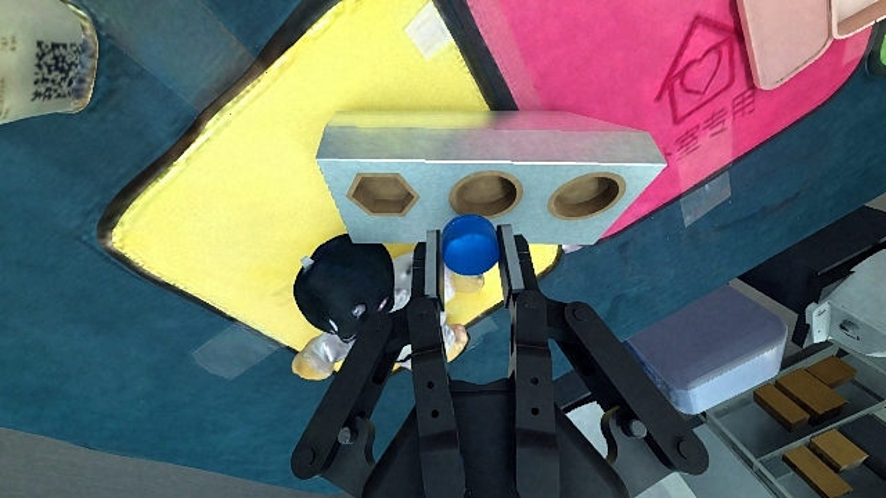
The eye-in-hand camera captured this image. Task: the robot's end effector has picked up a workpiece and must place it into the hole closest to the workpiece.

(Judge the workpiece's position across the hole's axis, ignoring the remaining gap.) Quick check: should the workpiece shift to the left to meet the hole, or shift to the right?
It should shift to the right.
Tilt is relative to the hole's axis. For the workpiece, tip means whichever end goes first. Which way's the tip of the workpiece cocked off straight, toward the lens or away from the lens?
Away
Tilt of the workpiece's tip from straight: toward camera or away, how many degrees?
Away, 19°
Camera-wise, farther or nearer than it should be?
Farther
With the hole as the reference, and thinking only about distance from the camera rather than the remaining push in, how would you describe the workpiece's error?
Further from the camera than the target
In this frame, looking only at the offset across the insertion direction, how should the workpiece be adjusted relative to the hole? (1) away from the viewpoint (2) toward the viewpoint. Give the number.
2
